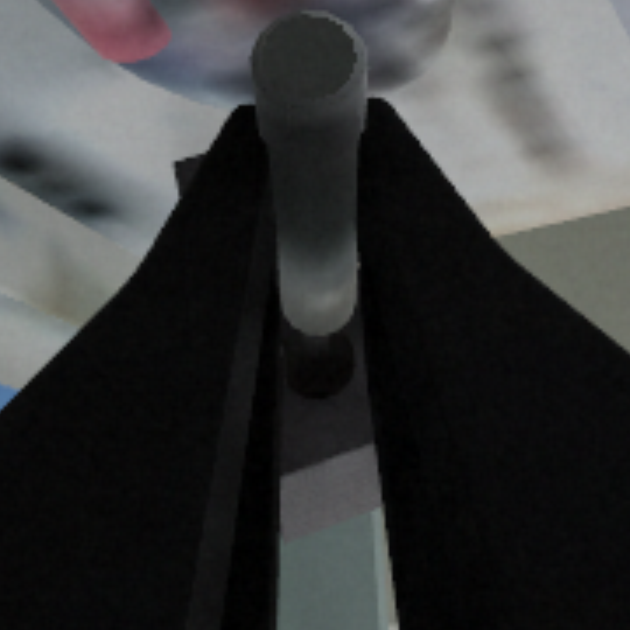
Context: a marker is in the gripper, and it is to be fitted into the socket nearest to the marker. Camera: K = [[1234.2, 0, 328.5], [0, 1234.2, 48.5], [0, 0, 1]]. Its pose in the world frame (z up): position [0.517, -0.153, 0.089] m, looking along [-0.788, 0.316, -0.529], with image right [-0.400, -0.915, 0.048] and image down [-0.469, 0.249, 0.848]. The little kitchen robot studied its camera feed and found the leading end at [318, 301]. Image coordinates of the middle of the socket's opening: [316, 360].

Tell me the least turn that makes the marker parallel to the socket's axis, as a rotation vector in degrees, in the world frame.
[2, 4, -1]
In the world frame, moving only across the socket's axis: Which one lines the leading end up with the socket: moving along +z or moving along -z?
+z
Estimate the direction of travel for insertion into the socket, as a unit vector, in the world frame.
[-0.91, 0.41, 0.00]
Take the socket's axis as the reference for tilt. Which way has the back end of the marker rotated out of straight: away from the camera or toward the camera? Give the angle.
Toward the camera, 4.1°
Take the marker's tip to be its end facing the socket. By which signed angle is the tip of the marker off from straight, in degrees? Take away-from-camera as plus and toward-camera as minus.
+4.1°
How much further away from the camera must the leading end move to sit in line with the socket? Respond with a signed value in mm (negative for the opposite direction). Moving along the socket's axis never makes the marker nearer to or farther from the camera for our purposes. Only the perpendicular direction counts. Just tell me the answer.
-2.5
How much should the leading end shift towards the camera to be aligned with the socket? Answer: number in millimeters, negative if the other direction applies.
+2.5
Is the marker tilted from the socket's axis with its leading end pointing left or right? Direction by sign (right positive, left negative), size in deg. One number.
+0.7
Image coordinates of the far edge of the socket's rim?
[316, 322]
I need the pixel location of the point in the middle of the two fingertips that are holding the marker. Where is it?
[312, 149]
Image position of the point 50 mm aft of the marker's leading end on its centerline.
[311, 136]
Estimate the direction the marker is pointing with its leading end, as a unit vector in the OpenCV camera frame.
[0.00, 0.47, 0.88]
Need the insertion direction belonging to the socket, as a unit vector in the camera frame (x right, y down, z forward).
[-0.01, 0.53, 0.85]
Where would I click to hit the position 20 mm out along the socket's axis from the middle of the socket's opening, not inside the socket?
[316, 307]
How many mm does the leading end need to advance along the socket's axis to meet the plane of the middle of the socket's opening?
15.3 mm
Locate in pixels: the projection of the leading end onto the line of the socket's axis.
[316, 320]
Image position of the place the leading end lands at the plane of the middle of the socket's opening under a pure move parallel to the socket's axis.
[318, 341]
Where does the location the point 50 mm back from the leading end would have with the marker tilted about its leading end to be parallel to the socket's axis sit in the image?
[318, 100]
